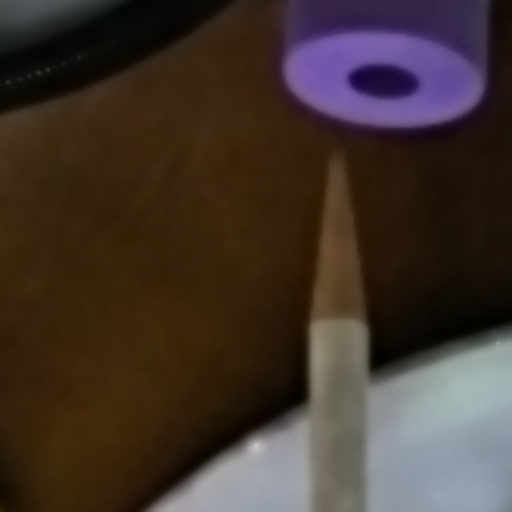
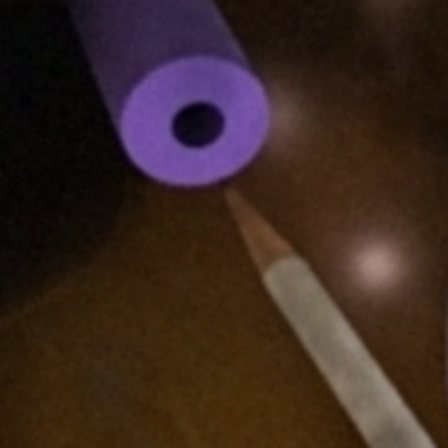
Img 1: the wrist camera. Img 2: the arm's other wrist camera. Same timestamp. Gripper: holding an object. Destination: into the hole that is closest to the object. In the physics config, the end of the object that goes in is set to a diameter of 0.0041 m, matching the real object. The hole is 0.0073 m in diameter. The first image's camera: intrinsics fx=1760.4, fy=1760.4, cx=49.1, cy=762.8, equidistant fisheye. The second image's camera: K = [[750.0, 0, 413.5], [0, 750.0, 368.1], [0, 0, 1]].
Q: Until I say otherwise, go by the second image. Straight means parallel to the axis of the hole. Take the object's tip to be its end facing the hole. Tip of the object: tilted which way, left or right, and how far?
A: 6° to the left
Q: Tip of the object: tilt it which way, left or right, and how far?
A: 6° to the right
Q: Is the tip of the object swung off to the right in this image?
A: No.
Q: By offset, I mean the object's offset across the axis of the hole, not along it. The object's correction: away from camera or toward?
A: Toward the camera.
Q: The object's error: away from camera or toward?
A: Away from the camera.
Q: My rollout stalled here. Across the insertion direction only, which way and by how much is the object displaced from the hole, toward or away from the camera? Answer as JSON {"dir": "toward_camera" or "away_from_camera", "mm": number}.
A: {"dir": "away_from_camera", "mm": 6.1}
